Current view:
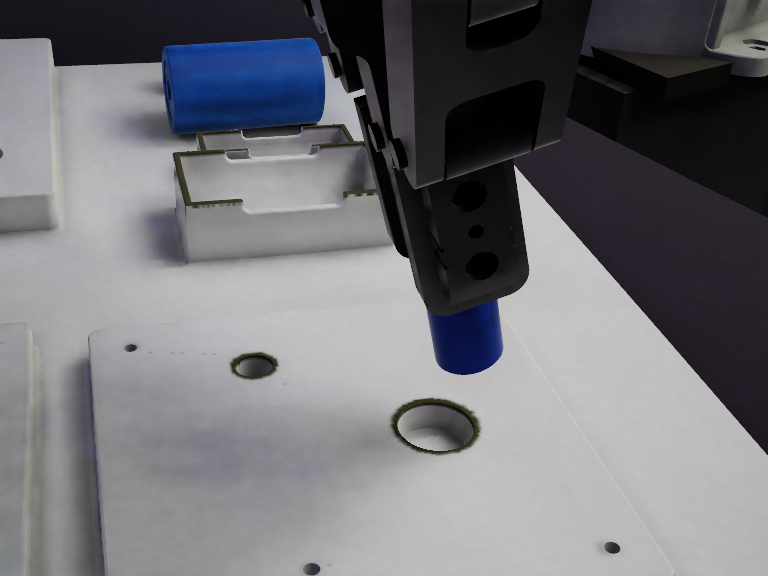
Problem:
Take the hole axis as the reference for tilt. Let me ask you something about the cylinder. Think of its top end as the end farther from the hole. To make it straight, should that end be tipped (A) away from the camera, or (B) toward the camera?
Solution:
A

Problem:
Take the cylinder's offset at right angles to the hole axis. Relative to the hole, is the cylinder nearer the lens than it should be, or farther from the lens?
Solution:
Farther

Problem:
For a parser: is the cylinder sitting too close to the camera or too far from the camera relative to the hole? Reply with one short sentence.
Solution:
It is too far from the camera.

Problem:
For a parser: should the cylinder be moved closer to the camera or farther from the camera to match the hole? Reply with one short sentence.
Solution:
It should be moved closer to the camera.

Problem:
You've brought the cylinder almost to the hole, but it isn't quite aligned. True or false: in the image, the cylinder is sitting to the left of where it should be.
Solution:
False

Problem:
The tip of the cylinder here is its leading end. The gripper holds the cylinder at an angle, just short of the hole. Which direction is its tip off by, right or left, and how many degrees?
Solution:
Right, 12 degrees

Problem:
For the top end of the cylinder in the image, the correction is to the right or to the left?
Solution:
right
